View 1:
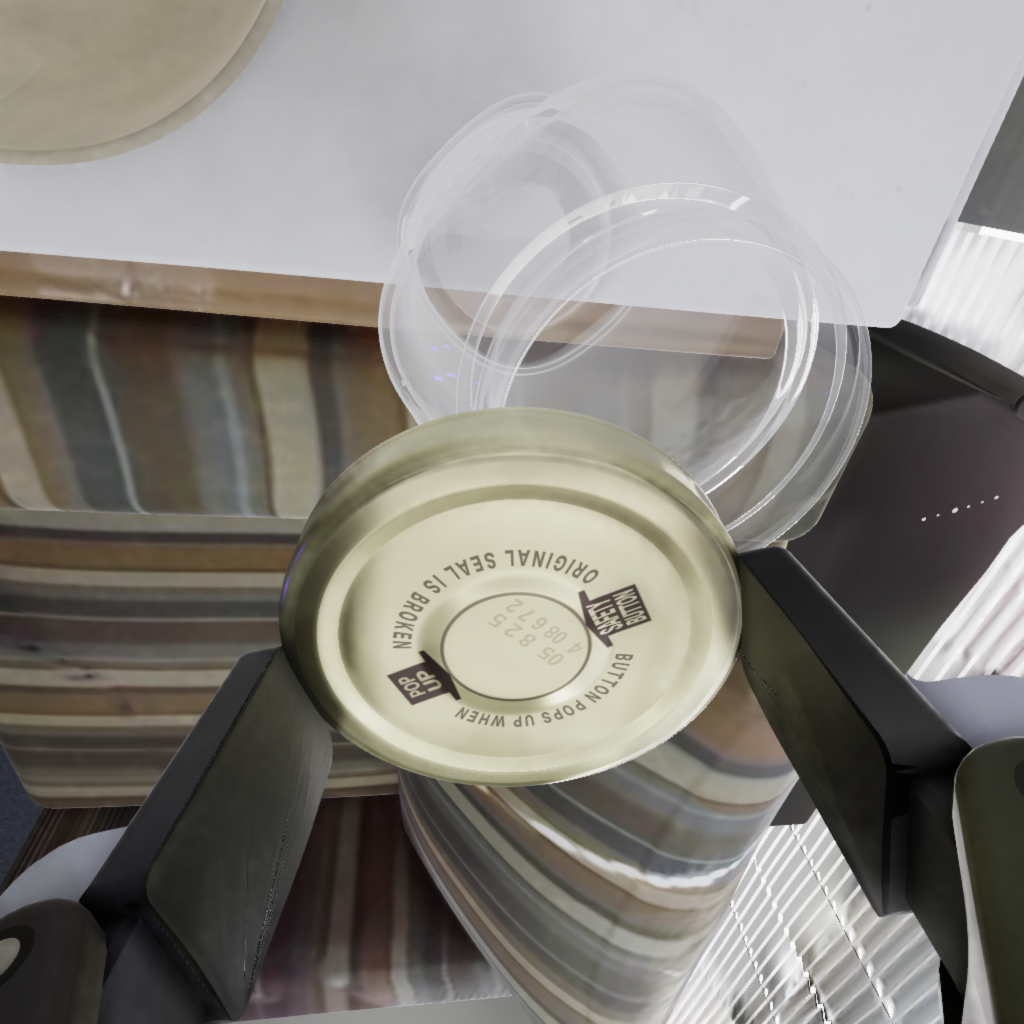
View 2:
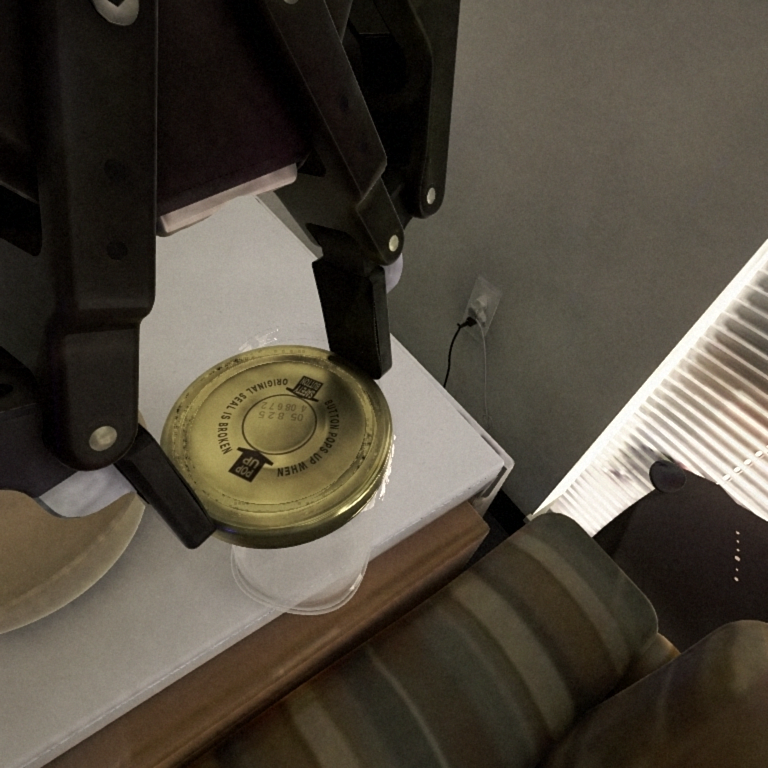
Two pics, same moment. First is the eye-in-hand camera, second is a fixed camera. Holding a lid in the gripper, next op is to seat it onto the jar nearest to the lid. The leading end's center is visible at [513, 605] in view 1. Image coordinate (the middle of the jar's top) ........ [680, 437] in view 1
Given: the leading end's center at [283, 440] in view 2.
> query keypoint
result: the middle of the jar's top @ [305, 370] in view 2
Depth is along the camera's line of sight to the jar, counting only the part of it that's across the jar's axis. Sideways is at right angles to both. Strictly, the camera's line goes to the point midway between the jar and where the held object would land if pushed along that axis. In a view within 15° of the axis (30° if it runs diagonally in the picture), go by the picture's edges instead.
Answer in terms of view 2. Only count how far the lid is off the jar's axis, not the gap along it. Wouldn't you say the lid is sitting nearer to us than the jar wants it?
Yes
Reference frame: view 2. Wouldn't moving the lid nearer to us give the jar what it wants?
No
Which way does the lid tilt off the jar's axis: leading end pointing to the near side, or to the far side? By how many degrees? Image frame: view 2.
2.2° to the far side
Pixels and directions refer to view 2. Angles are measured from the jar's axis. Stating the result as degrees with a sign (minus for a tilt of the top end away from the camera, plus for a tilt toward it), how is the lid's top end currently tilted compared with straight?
+2.2°
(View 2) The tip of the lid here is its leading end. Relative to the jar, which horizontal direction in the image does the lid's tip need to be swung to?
Left
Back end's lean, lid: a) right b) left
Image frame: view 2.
b
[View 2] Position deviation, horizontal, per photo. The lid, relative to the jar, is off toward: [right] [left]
Left
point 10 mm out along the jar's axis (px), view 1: [707, 471]
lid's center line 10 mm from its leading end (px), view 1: [516, 652]
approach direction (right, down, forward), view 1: [-0.12, -0.54, 0.83]
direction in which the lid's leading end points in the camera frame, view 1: [-0.03, -0.54, 0.84]
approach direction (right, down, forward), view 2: [-0.13, 0.68, 0.72]
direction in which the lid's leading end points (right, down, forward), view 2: [-0.06, 0.65, 0.76]
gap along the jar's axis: 4.5 mm
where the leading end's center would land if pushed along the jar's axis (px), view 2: [284, 448]
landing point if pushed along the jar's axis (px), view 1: [510, 587]
